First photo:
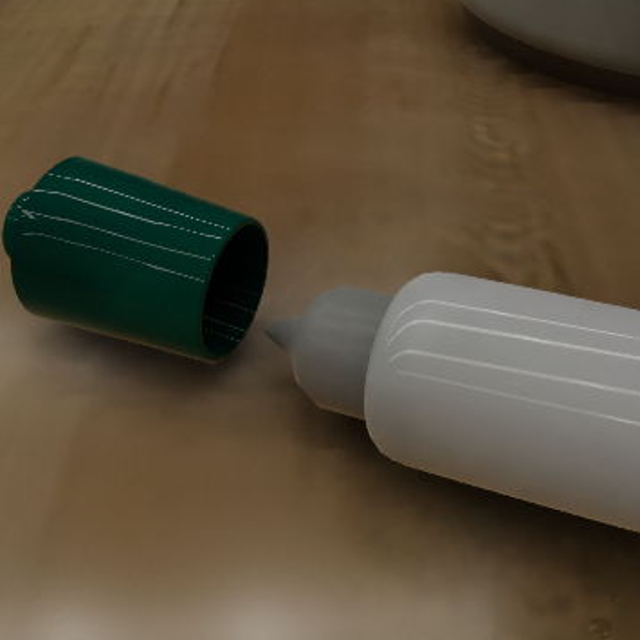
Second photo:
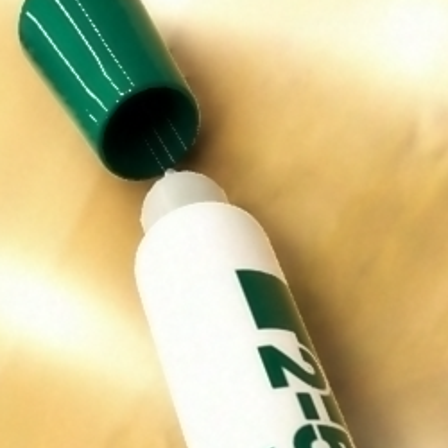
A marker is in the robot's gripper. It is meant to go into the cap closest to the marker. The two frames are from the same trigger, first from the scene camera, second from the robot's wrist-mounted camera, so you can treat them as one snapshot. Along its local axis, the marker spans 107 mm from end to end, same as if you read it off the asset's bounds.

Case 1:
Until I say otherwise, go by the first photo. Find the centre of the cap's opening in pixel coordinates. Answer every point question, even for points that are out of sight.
[236, 291]
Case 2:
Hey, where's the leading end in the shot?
[267, 329]
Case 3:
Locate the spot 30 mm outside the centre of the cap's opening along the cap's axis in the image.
[529, 382]
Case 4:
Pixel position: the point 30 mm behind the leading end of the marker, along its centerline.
[561, 401]
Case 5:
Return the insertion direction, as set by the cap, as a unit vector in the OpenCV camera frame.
[-0.91, -0.29, 0.29]
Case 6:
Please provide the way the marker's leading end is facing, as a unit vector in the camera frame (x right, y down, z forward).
[-0.85, -0.20, 0.49]
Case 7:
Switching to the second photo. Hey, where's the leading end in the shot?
[169, 171]
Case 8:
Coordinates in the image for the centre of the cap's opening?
[150, 135]
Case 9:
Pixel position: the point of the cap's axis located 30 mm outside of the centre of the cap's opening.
[259, 305]
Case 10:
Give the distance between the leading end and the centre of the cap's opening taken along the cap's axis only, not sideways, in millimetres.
4 mm
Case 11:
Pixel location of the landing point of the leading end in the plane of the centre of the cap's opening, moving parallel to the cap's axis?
[156, 150]
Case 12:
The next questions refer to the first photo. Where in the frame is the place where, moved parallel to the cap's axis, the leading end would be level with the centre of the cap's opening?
[231, 317]
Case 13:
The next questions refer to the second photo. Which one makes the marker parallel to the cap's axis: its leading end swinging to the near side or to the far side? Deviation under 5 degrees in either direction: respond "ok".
near side
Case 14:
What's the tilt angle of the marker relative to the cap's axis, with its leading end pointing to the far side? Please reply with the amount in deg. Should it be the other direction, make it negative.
9
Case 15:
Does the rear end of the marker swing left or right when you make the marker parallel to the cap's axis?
right
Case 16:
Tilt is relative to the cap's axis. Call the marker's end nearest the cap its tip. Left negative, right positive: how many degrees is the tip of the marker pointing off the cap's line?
9°
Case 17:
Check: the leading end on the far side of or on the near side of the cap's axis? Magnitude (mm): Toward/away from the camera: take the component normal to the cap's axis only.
far side, 3 mm
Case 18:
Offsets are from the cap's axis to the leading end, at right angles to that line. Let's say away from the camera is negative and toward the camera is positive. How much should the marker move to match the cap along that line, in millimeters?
+3 mm
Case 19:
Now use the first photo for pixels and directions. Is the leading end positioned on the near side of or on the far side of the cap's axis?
far side
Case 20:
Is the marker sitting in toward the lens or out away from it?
out
